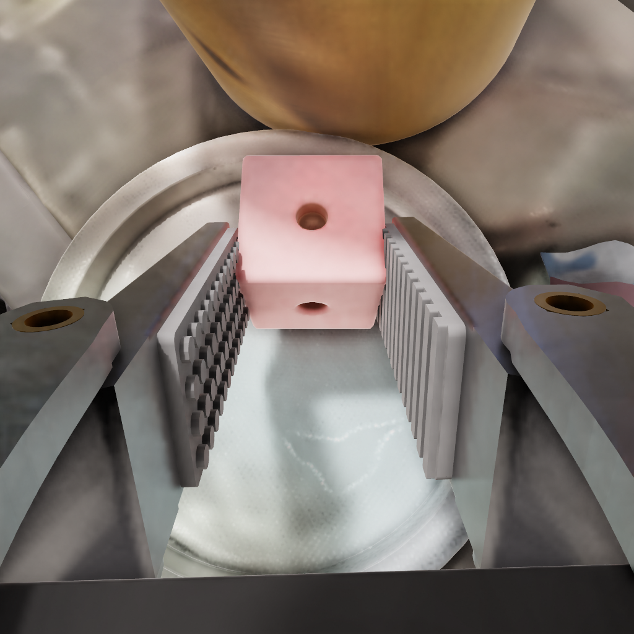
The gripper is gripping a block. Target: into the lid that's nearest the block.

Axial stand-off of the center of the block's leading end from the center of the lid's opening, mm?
Can't tell exactly when looking along the axis: about 3 to 17 mm. A look from the side would settle it.
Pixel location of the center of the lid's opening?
[264, 355]
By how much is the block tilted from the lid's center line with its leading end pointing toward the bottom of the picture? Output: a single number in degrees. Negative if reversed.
8
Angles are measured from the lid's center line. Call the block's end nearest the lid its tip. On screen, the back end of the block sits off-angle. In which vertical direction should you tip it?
Down
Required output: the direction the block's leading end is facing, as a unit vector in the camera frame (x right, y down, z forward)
[0.01, 0.34, 0.94]
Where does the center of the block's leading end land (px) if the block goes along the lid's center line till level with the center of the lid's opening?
[315, 281]
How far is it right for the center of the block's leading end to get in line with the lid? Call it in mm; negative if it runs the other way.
-13
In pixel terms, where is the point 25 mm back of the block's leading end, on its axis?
[312, 225]
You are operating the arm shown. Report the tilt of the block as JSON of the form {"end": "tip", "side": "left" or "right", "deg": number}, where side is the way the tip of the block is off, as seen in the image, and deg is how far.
{"end": "tip", "side": "left", "deg": 5}
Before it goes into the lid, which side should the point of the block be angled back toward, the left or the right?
It should be angled back toward the right.
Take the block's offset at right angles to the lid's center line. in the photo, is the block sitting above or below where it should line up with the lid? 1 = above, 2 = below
1
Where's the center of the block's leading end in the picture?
[313, 275]
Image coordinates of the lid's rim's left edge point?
[58, 357]
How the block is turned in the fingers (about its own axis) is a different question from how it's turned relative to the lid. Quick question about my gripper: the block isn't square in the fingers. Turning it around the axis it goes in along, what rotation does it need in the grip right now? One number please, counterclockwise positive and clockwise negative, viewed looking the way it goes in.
2°
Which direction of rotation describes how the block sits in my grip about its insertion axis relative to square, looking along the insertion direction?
Clockwise
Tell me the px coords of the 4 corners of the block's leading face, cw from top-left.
[258, 224], [369, 224], [373, 329], [253, 329]
